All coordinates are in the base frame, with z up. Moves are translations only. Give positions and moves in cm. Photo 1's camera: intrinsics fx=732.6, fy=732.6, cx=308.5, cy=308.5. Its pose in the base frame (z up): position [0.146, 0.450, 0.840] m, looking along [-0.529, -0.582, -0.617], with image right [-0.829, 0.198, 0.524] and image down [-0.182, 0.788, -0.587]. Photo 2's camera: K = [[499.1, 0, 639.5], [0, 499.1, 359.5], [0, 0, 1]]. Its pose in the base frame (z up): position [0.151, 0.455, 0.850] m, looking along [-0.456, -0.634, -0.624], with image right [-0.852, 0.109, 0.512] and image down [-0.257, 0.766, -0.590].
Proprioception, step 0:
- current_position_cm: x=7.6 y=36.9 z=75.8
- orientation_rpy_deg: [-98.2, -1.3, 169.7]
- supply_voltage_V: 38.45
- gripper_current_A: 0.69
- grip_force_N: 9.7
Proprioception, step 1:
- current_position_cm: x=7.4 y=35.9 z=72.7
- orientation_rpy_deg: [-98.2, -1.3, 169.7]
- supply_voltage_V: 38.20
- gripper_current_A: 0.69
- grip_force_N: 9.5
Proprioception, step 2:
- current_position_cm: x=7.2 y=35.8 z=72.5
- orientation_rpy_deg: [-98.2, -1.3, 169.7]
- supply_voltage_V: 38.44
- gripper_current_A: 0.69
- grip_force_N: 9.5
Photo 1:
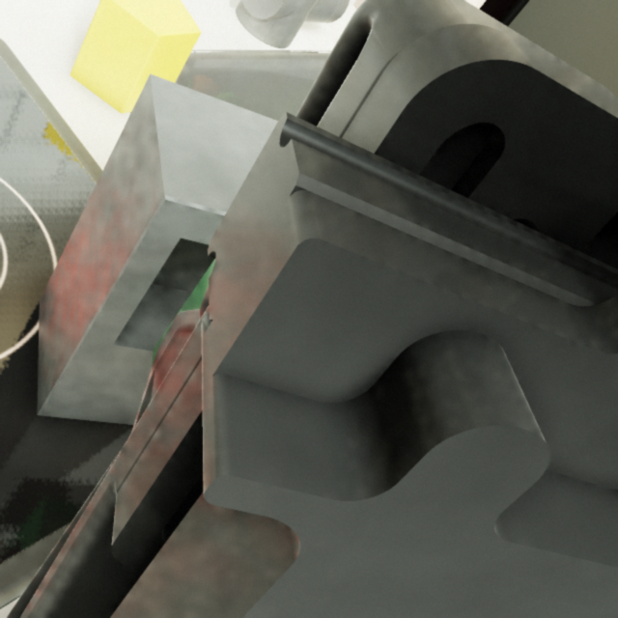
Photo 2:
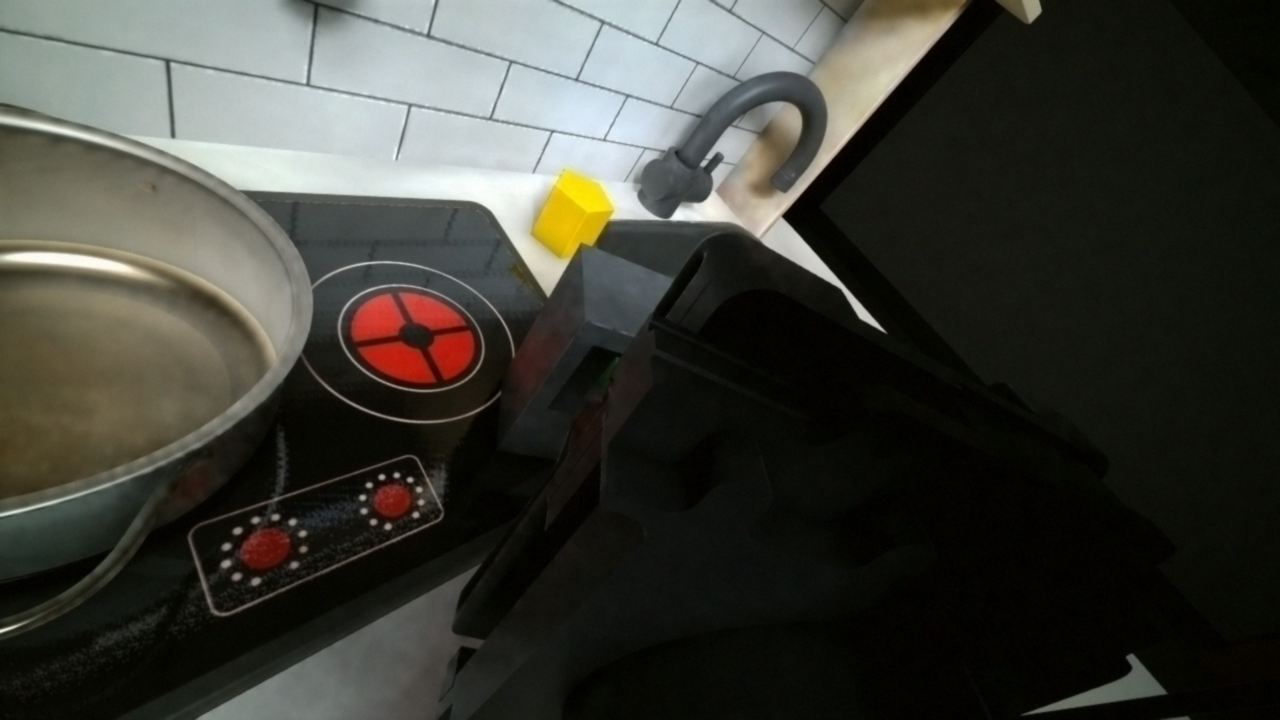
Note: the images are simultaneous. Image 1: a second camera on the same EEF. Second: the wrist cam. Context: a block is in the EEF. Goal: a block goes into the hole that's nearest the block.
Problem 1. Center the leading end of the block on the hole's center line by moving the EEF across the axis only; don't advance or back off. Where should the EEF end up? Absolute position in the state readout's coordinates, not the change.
x=7.8 y=35.8 z=72.0
